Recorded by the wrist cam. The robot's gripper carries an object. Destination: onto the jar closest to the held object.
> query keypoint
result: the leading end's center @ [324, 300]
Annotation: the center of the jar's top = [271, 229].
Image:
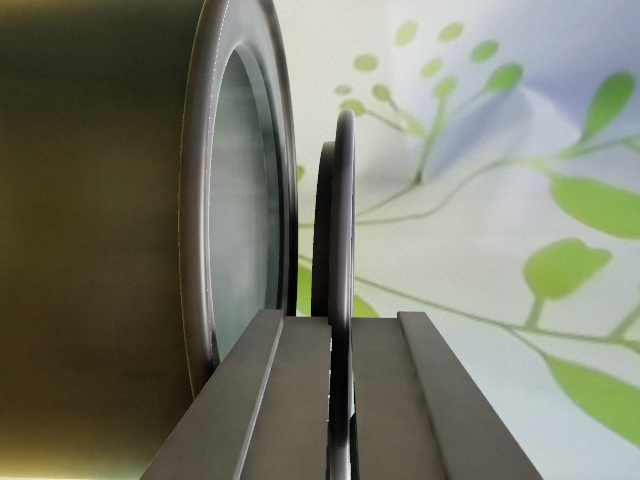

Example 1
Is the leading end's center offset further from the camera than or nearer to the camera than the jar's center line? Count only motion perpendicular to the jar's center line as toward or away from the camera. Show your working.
Leading end at [324, 300], jar at [271, 229]
Gap along the axis ≈ 10.7 mm
Pushed straight on, it lands at [278, 300]
Its miss has a component of 8.2 px further from the camera
Scale that way ≈ 0.69 px/mm
Offset = 8.2 / 0.69 = 11.9 mm
Answer: Further

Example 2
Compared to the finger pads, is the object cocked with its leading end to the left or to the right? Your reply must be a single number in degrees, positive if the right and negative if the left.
-88

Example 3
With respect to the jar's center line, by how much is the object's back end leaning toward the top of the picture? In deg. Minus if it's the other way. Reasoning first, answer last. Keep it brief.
Leading end at [324, 300]
10 mm back along its center line: [367, 301]
If it were straight, that would be at [367, 301]
The difference has a component of 0.7 px toward the bottom of the picture
At about 4.35 px/mm, that's 0.7 / 4.35 = 0.2 mm
Its back end leans asin(0.2 / 10) = 1° that way, so its leading end points toward the top of the picture
Answer: -1
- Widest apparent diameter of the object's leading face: 329 px
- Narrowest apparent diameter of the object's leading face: 22 px
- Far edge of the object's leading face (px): [332, 293]
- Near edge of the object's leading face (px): [310, 314]
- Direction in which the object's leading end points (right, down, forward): [-1.00, -0.02, 0.07]
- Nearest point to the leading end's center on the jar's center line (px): [321, 229]
